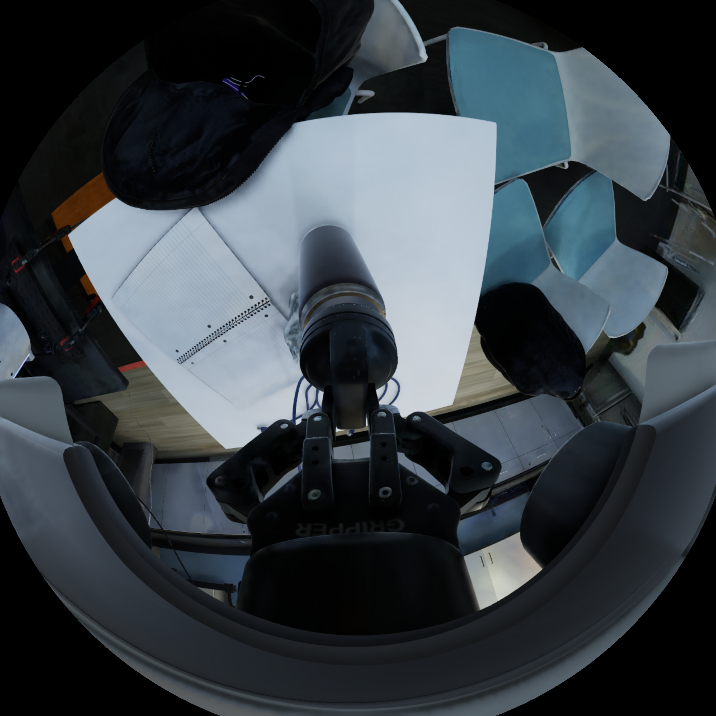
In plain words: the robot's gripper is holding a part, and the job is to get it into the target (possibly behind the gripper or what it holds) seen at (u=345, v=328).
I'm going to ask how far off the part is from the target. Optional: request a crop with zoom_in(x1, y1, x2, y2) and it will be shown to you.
zoom_in(260, 250, 440, 430)
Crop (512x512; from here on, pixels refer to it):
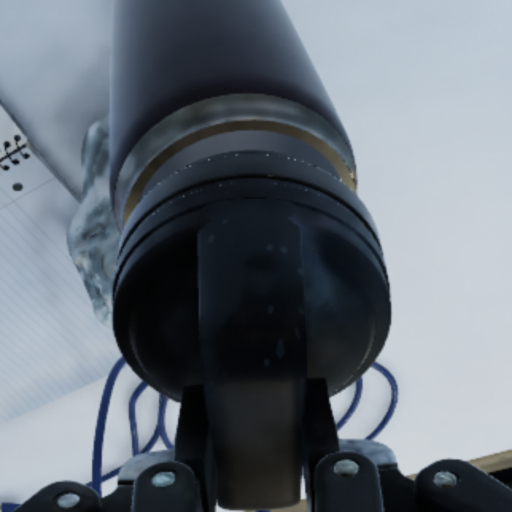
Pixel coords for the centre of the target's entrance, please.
(242, 222)
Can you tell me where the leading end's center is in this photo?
(249, 247)
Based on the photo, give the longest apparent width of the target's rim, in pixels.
215 px
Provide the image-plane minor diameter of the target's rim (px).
167 px
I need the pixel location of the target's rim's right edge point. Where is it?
(347, 198)
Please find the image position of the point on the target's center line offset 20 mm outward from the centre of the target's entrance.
(251, 262)
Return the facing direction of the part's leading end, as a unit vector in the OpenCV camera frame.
[-0.05, -0.70, 0.72]
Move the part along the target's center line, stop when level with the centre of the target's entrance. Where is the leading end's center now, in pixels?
(240, 209)
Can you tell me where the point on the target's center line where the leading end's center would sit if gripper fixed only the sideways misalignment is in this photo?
(250, 259)
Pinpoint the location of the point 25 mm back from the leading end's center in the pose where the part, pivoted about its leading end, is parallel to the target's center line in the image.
(262, 304)
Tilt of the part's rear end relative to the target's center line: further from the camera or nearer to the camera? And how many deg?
nearer, 2°
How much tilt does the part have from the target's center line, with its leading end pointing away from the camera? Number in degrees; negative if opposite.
2
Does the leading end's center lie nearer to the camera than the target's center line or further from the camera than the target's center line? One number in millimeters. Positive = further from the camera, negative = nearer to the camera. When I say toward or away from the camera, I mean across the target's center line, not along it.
-5
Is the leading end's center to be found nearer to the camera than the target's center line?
yes
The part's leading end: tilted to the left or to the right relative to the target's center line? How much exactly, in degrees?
right, 7°
